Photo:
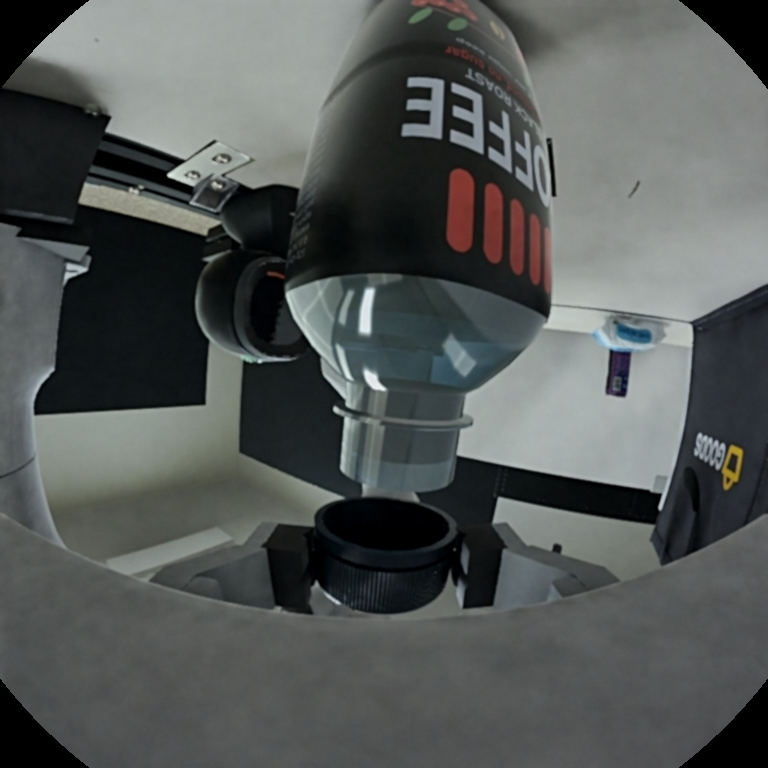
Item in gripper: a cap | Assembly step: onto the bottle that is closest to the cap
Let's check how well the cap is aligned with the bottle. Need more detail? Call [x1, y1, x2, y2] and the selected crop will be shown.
[250, 390, 480, 620]
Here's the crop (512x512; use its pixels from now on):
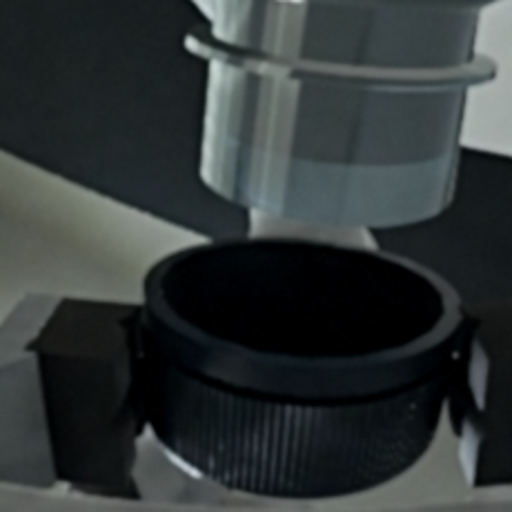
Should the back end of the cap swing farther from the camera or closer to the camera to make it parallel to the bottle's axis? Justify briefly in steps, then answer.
Leading end at [302, 289]
10 mm back along its center line: [296, 358]
If it were straight, that would be at [294, 355]
The difference has a component of 2.7 px closer to the camera
At about 4.12 px/mm, that's 2.7 / 4.12 = 0.7 mm
Its back end leans asin(0.7 / 10) = 4° that way, so its leading end points farther from the camera
Final answer: farther
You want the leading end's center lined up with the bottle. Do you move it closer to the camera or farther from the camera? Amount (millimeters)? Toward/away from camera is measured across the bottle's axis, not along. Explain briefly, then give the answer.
Leading end at [302, 289], bottle at [327, 177]
Gap along the axis ≈ 11.7 mm
Pushed straight on, it lands at [313, 202]
Its miss has a component of 26.1 px closer to the camera
Scale that way ≈ 2.72 px/mm
Offset = 26.1 / 2.72 = 9.6 mm
Final answer: farther, 9.6 mm
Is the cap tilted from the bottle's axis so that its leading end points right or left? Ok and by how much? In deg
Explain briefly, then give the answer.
Leading end at [302, 289]
10 mm back along its center line: [296, 358]
If it were straight, that would be at [294, 355]
The difference has a component of 2.1 px right
At about 7.9 px/mm, that's 2.1 / 7.9 = 0.3 mm
Its back end leans asin(0.3 / 10) = 2° that way, so its leading end points left
Final answer: left, 2°
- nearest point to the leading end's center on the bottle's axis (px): [317, 258]
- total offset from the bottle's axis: 9.7 mm
